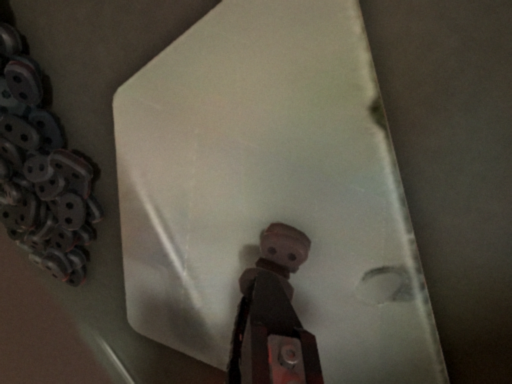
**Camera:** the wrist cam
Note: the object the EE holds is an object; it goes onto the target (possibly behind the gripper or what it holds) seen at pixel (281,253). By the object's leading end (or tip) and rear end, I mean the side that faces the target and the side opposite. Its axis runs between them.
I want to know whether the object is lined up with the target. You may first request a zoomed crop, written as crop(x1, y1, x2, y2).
crop(210, 230, 310, 330)
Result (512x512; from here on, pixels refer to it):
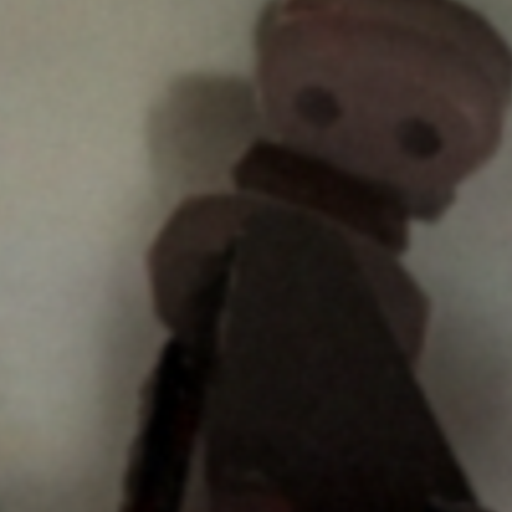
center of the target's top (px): (365, 121)
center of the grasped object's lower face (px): (299, 267)
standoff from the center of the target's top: 18.6 mm
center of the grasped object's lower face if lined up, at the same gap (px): (295, 264)
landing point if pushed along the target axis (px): (368, 124)
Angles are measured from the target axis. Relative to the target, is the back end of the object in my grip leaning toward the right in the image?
Yes
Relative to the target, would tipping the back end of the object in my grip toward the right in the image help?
No
